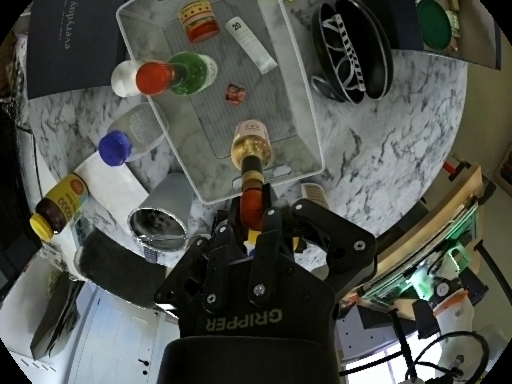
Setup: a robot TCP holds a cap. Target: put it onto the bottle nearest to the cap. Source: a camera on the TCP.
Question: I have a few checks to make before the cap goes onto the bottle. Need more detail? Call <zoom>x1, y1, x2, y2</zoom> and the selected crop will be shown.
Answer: <zoom>200, 170, 300, 270</zoom>
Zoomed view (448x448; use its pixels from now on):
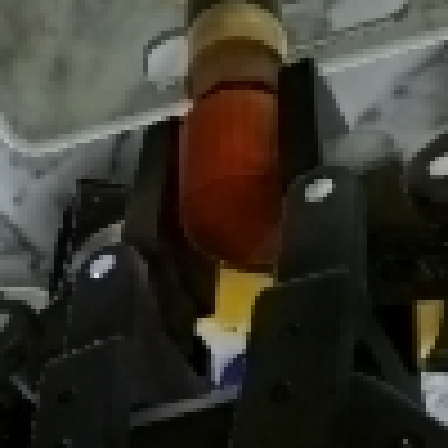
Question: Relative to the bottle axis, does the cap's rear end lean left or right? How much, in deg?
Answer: 3 deg left
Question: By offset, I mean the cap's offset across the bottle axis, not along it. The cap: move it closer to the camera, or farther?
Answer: Closer
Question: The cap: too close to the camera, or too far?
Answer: Too far
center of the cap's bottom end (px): (242, 137)
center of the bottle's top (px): (240, 118)
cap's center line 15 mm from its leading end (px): (241, 191)
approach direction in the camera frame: [-0.04, -0.56, 0.82]
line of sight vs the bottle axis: 36 deg
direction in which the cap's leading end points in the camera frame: [0.01, -0.59, 0.81]
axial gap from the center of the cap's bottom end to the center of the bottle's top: 2.0 mm
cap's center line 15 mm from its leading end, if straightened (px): (245, 189)
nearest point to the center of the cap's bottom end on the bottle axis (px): (240, 124)
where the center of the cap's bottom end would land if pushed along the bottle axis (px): (242, 131)
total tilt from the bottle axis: 3 deg
